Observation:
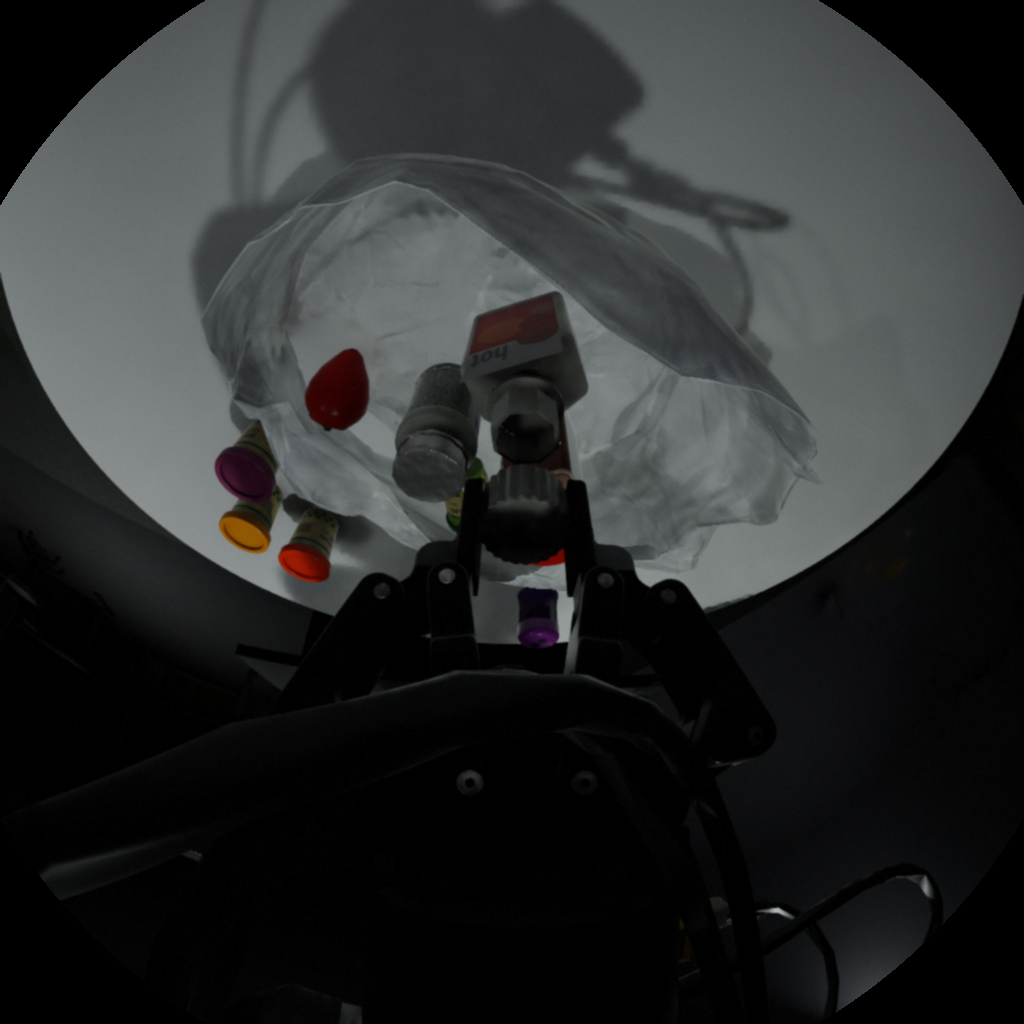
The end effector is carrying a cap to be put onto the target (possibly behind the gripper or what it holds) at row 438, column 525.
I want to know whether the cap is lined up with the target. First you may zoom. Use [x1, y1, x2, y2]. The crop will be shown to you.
[410, 390, 610, 590]
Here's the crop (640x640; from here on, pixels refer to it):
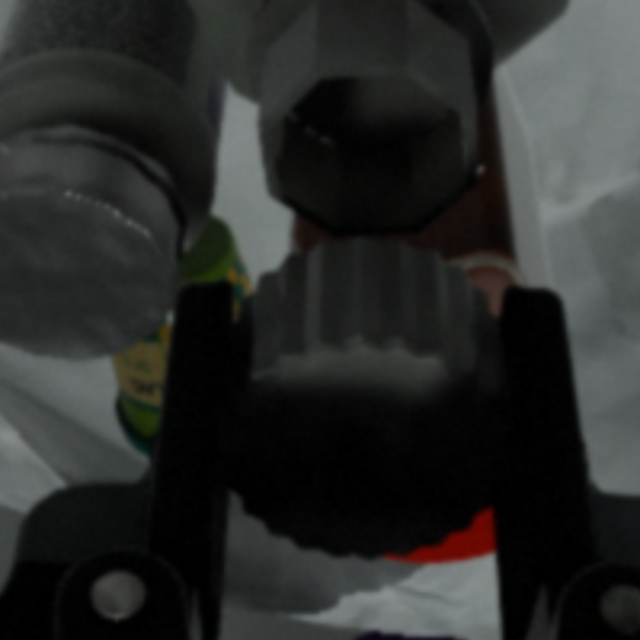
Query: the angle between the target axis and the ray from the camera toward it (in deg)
37.8
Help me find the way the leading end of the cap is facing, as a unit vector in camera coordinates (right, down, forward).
[0.02, -0.62, 0.79]
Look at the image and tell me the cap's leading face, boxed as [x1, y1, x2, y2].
[227, 235, 505, 459]
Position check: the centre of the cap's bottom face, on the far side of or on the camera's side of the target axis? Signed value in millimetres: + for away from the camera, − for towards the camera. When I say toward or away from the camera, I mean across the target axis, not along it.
17.0
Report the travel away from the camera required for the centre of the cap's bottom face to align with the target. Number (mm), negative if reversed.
-17.0
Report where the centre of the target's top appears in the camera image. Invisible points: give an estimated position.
(369, 154)
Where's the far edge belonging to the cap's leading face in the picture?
(365, 459)
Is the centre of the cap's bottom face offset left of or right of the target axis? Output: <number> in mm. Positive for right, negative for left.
-0.4
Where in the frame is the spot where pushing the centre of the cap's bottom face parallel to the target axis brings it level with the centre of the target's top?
(366, 259)
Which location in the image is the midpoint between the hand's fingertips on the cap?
(365, 337)
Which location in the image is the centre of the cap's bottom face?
(365, 354)
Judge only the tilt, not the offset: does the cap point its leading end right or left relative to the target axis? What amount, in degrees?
0.3° left
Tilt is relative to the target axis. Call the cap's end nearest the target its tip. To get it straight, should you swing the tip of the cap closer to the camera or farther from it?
closer
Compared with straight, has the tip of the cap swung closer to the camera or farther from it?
farther
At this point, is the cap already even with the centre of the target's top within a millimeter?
no
